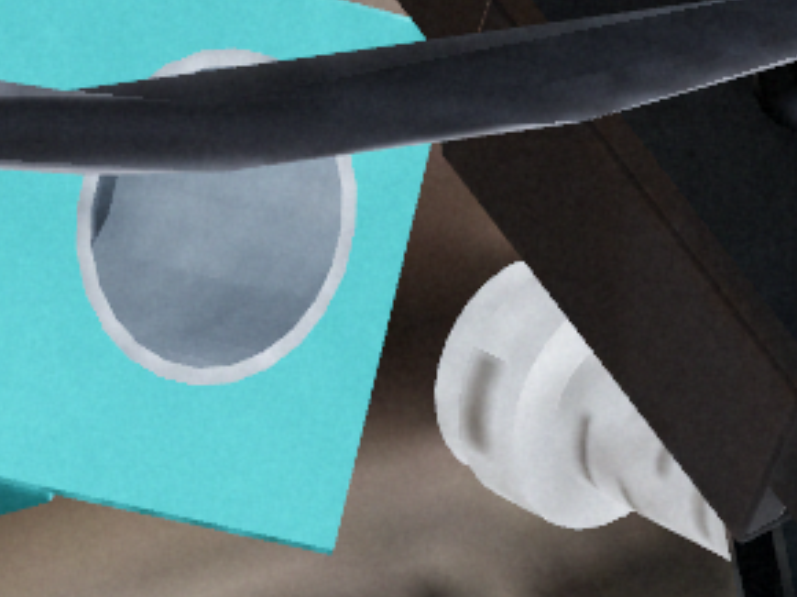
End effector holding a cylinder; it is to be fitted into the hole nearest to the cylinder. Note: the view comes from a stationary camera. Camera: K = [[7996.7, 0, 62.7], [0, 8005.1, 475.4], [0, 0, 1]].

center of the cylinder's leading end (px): [519, 362]
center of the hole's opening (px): [217, 217]
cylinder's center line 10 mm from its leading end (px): [610, 407]
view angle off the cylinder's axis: 47 deg
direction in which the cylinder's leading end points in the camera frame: [-0.61, -0.34, 0.72]
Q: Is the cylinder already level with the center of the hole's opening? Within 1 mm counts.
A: no
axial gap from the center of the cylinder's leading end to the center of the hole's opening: 3.33 cm
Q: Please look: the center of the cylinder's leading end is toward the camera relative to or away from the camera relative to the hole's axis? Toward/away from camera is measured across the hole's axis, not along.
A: away
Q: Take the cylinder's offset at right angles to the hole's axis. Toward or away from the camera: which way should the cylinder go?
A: Toward the camera
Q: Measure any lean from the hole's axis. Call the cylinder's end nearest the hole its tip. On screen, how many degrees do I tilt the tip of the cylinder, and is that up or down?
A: 10°, down
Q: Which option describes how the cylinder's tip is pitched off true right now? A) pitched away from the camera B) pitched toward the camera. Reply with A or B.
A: B
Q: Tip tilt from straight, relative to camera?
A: 8° toward the camera.
